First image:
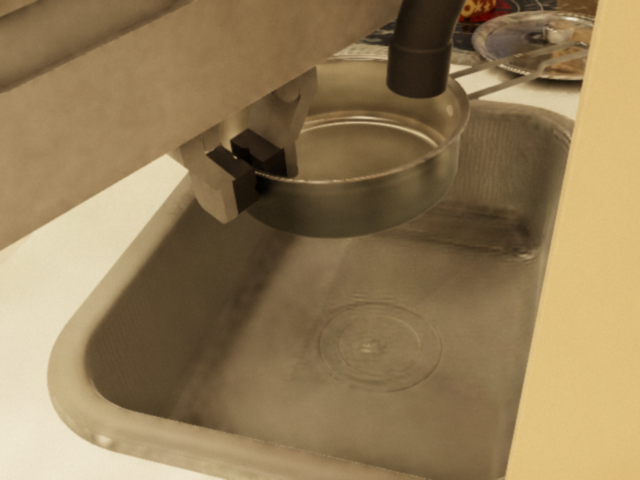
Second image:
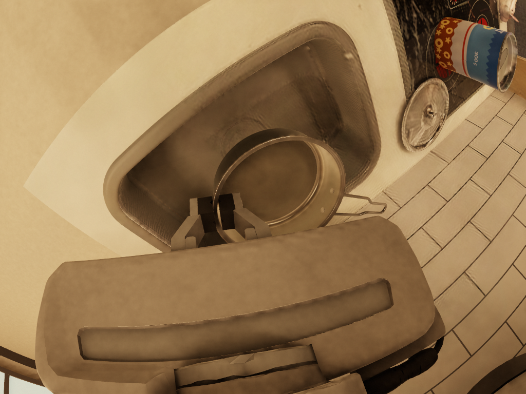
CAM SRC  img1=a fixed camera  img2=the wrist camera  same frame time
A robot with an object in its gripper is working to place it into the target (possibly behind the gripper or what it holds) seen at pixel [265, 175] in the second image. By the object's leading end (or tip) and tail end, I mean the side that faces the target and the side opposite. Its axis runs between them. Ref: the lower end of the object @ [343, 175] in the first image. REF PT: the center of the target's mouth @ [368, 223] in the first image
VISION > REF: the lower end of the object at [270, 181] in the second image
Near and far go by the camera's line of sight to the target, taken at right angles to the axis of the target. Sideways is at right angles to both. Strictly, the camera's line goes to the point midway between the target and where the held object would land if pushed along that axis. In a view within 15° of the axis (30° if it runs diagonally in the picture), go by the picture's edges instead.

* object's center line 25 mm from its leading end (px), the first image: [338, 119]
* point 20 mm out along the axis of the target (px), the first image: [368, 182]
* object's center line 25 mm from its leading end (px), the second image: [282, 200]
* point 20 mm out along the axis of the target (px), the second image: [275, 188]
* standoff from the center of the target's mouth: 22 mm
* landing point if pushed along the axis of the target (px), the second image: [260, 167]
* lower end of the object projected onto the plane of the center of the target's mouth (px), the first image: [344, 220]
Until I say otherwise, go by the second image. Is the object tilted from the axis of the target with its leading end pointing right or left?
right
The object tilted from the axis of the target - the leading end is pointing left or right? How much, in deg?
right, 2 degrees
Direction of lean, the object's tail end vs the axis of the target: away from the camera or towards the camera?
towards
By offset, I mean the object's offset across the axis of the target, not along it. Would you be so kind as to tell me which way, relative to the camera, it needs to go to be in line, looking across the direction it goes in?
Away from the camera
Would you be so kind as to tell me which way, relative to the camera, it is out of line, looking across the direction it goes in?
Toward the camera
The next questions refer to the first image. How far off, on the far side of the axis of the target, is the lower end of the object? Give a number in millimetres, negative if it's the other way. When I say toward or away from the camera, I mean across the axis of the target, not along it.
+3
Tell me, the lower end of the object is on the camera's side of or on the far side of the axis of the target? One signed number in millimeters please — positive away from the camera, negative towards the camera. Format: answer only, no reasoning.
+3
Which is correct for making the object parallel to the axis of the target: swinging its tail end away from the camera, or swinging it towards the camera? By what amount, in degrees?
away, 1 degree
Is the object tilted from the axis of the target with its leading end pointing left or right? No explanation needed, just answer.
right
